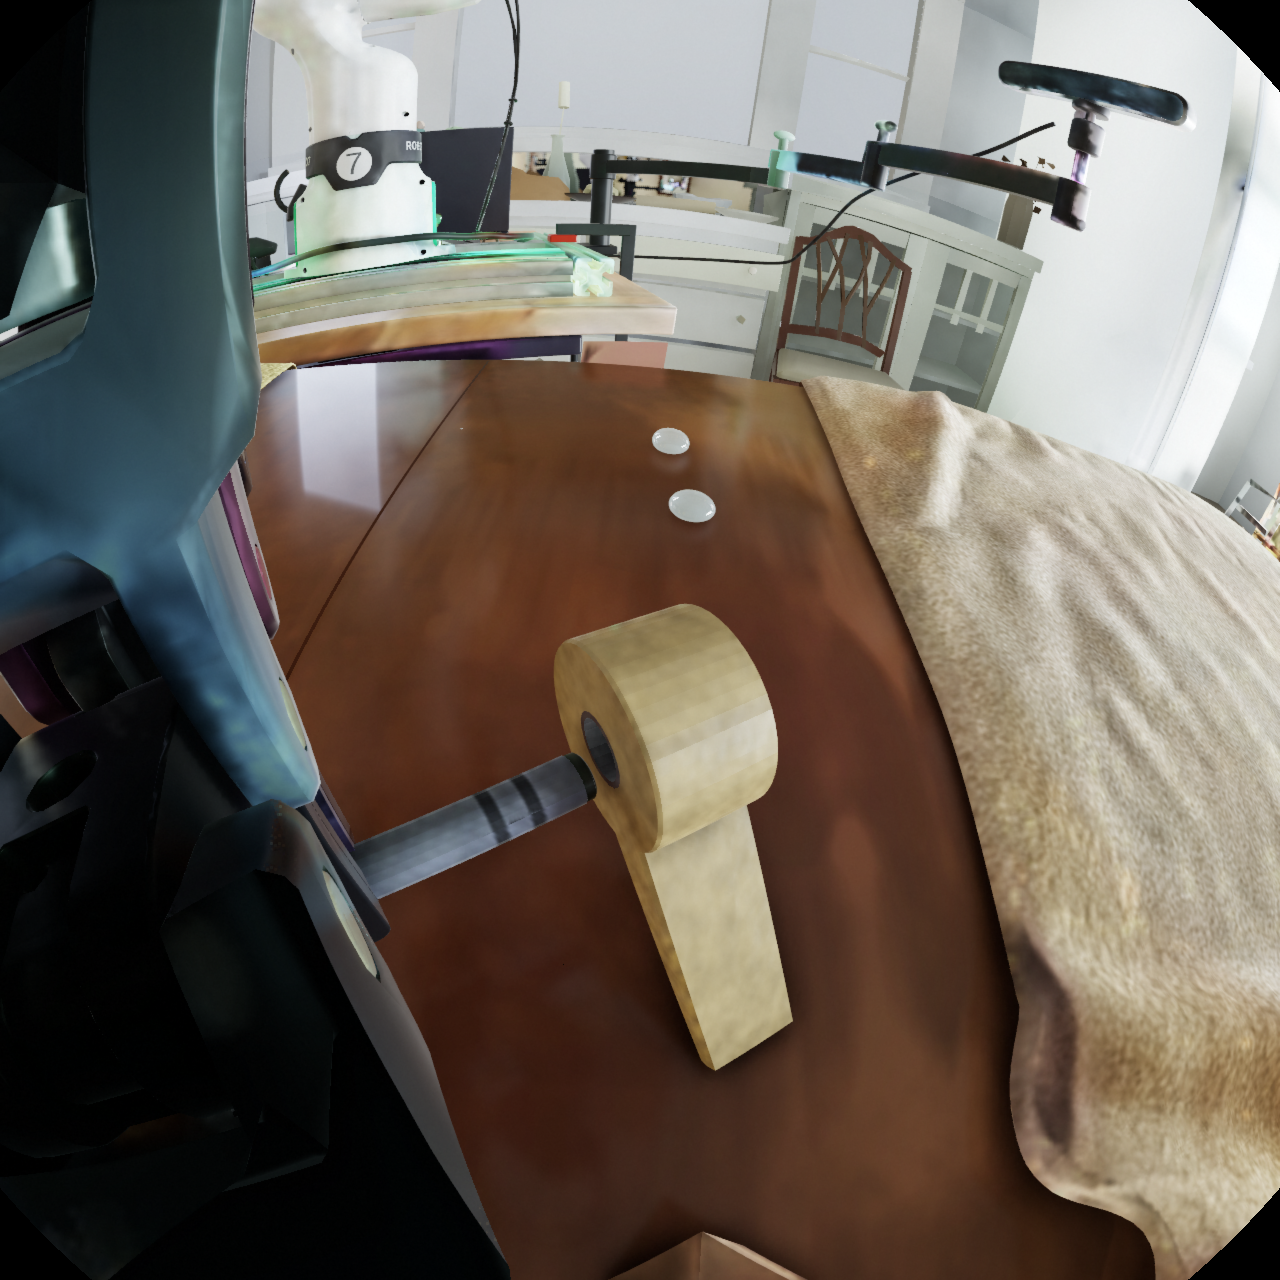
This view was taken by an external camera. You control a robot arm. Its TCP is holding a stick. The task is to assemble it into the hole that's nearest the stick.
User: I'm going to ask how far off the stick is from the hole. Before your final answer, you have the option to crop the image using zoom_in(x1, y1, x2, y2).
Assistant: zoom_in(430, 630, 730, 930)
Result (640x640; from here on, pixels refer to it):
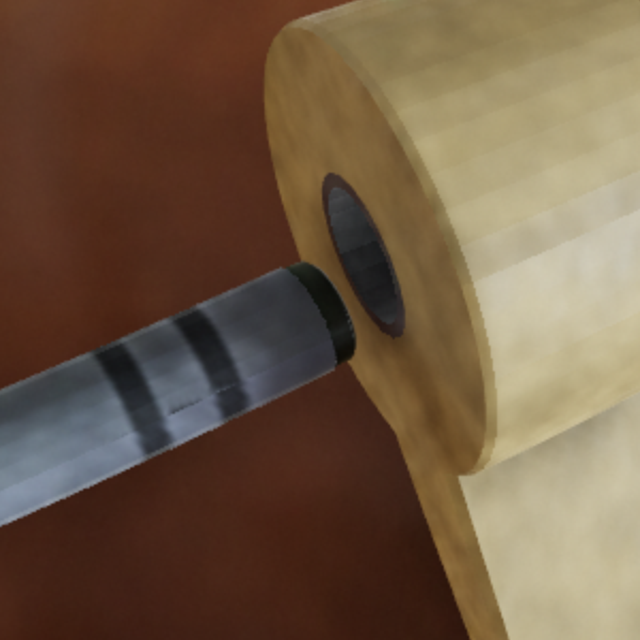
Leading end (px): [331, 307]
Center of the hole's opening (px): [361, 256]
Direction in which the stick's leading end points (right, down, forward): [0.81, -0.31, 0.50]
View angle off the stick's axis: 71 degrees
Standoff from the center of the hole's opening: 3.0 mm
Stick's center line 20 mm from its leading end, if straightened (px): [55, 413]
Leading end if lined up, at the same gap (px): [322, 271]
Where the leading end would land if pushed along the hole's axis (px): [369, 292]

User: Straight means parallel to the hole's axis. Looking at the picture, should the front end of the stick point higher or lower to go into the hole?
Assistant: lower

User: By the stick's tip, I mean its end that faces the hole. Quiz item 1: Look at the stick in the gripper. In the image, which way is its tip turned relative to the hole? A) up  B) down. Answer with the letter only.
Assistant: A

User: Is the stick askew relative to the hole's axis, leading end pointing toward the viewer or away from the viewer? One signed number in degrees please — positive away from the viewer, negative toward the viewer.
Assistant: 5

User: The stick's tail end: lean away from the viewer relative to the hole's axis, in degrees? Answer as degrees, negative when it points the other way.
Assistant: -5

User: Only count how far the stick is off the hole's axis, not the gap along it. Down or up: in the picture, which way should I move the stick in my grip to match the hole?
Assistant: up

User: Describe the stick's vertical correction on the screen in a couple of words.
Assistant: Move it up

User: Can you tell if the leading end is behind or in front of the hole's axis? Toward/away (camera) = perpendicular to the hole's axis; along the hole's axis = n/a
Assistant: Behind

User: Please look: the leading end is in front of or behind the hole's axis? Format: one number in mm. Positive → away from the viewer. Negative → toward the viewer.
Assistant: 1.4
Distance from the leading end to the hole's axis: 2.9 mm
